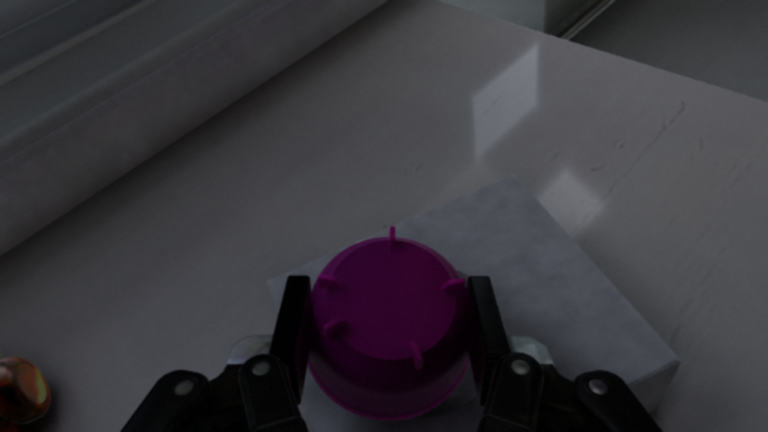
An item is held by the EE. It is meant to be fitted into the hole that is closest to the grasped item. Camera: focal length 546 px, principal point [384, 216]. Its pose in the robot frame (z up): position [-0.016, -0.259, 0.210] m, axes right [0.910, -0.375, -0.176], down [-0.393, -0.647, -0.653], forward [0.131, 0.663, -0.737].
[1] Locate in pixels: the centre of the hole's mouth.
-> [419, 333]
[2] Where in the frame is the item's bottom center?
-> [387, 332]
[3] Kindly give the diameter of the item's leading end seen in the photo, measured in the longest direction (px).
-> 170
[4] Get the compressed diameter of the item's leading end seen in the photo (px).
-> 162
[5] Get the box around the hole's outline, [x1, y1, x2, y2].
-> [336, 264, 505, 417]
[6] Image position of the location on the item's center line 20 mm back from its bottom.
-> [390, 310]
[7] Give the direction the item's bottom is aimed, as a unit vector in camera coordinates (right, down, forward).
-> [-0.03, 0.54, 0.84]
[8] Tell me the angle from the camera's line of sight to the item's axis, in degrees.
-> 20
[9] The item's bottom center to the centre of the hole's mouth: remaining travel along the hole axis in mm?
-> 13.6 mm
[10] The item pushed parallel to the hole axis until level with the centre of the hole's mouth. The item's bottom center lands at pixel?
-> [394, 351]
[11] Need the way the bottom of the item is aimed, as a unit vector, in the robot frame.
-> [-0.12, 0.22, -0.97]
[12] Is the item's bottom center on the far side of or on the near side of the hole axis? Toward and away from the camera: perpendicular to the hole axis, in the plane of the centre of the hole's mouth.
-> Near side
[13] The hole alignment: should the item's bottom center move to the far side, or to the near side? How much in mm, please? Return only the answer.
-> 3.9 mm to the far side
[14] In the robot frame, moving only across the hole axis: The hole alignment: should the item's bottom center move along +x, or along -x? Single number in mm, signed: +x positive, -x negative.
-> 11.3
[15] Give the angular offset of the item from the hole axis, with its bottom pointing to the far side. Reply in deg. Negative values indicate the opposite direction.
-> 12
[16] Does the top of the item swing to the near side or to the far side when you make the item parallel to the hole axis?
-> Far side
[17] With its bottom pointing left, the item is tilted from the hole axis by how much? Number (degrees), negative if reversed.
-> 9
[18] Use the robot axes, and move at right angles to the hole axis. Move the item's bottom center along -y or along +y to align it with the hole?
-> +y
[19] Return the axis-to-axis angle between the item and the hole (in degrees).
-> 15
